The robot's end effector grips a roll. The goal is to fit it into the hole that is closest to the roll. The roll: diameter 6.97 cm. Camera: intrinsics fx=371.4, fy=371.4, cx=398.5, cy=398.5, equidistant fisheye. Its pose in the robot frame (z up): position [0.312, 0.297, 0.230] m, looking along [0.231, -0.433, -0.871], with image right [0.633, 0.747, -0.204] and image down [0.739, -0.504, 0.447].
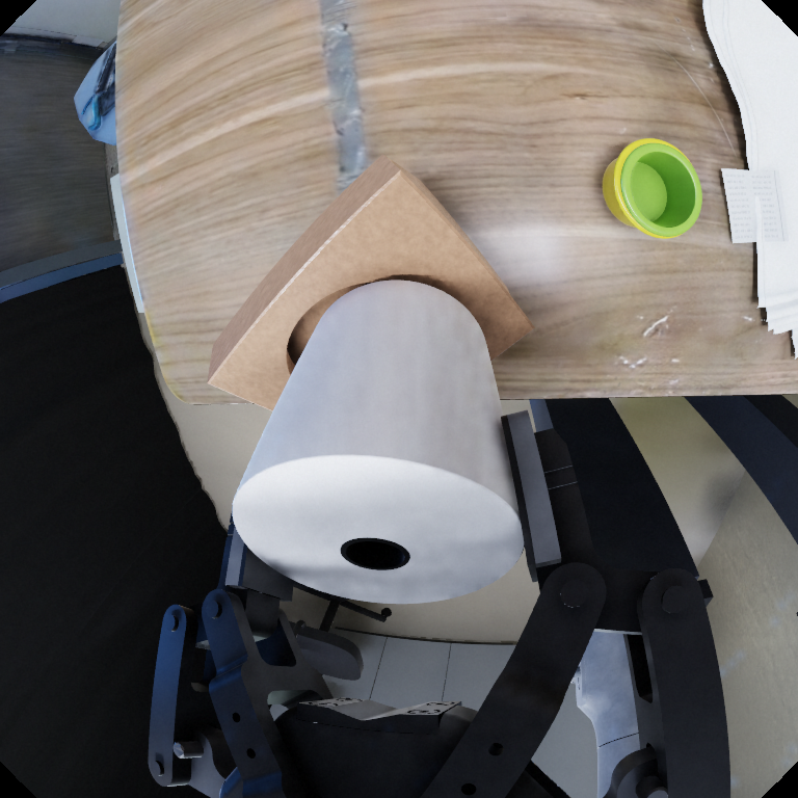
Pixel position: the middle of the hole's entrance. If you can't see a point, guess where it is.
(370, 353)
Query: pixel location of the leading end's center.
(398, 363)
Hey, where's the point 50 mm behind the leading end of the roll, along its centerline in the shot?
(386, 459)
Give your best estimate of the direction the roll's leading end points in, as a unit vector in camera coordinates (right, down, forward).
[0.07, -0.62, 0.78]
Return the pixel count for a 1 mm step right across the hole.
2.4
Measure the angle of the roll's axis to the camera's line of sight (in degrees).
33.6°
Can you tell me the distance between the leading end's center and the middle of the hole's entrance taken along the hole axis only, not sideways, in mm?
13.5 mm
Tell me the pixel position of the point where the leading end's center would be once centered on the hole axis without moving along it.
(377, 376)
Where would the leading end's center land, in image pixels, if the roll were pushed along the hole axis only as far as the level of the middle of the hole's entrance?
(390, 341)
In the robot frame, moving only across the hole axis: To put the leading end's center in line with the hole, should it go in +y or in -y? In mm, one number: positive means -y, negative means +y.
+9.8
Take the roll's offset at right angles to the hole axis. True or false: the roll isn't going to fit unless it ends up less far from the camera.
False
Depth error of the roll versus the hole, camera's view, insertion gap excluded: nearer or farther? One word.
nearer
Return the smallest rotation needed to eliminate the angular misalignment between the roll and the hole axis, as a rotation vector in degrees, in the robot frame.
[-6, 20, 2]
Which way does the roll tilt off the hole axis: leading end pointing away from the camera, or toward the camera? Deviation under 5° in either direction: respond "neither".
Away
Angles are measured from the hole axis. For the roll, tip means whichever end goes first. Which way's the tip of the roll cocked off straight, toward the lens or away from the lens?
Away
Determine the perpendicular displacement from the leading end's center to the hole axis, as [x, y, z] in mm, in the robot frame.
[-1.4, -9.8, 1.9]
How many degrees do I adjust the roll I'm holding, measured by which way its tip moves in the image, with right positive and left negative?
-15.2°
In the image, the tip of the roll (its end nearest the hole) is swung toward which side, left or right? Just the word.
right
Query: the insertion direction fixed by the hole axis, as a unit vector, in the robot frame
[-0.56, -0.08, -0.82]
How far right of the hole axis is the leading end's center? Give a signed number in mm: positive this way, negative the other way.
+9.6
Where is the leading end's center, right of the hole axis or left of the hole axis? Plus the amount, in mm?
Right, 9.6 mm
